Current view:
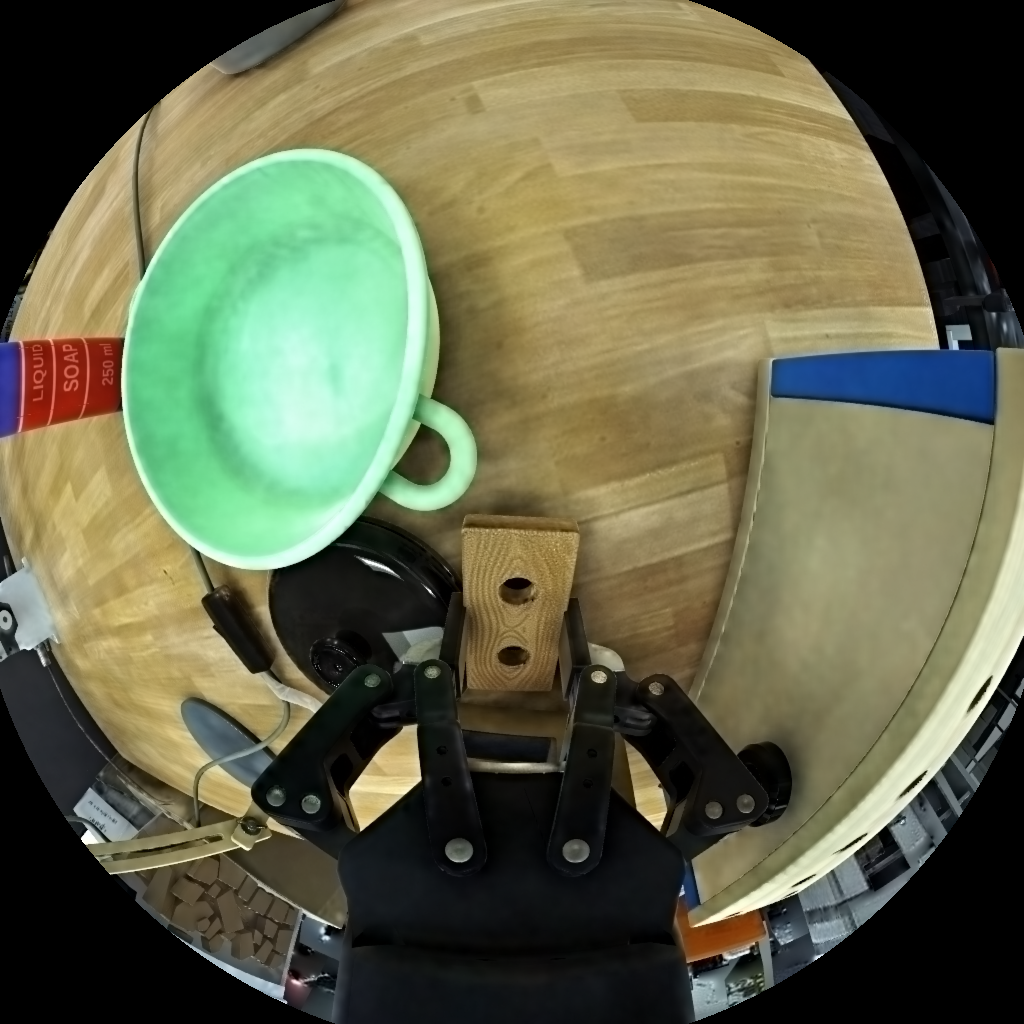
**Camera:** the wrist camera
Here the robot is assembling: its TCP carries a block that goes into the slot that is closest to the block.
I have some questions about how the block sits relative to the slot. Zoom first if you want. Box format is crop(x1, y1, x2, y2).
crop(300, 390, 700, 790)
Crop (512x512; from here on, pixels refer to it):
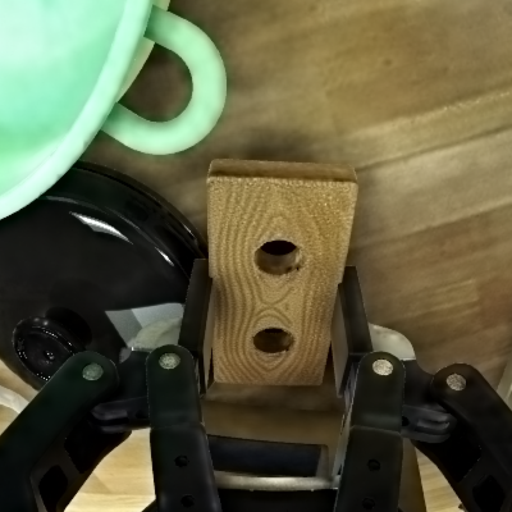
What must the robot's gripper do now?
Swing the block's tail end 10° to the far side, pivoting on its leading end. Twist it 5° clockwise, as seen from its tail end. Shift the block 17.5 mm to the near side. Then guide it straight in.
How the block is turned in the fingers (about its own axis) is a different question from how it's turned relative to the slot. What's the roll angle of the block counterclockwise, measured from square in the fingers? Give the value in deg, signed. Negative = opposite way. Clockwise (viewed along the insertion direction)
0
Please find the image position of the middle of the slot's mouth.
(262, 457)
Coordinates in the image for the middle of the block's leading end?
(267, 375)
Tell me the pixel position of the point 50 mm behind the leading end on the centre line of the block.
(275, 279)
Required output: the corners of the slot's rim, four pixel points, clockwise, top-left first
(207, 435), (321, 446), (321, 477), (200, 466)
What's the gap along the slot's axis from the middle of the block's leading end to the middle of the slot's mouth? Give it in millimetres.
30.4 mm
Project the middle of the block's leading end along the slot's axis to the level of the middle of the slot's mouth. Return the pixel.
(264, 425)
